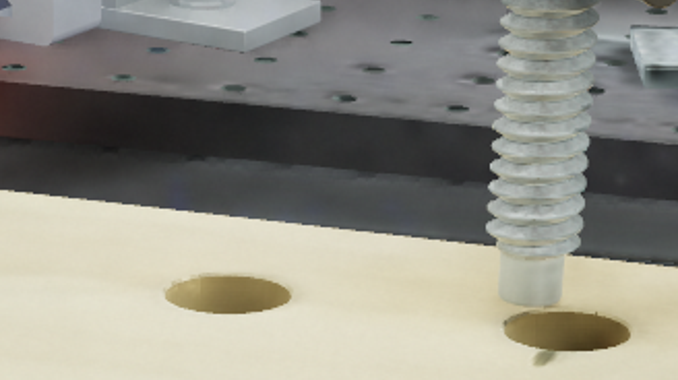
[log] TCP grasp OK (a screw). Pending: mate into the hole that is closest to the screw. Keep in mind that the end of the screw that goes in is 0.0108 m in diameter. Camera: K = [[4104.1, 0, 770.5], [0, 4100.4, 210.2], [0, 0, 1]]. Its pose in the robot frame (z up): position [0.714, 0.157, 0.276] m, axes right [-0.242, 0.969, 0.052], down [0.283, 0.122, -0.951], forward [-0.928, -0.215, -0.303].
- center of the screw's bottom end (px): (529, 299)
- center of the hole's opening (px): (567, 329)
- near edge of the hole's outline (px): (567, 351)
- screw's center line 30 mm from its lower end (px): (547, 45)
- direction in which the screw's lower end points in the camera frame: [-0.09, 0.95, 0.29]
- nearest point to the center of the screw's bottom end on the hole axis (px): (568, 309)
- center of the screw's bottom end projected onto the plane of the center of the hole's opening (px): (528, 319)
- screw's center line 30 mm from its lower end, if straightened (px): (538, 45)
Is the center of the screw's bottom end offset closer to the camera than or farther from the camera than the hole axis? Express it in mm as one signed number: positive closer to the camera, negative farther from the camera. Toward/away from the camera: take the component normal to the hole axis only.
-3.2
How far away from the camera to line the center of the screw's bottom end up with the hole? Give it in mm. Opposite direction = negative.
-3.2
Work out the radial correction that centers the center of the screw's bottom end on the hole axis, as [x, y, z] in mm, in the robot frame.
[1.8, 5.2, 0.0]
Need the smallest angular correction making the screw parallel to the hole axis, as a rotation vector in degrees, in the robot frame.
[2, 1, 0]
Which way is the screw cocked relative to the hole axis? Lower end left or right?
left
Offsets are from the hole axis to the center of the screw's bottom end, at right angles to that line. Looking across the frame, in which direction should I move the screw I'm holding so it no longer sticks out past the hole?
To the right.
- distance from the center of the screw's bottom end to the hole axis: 5.5 mm
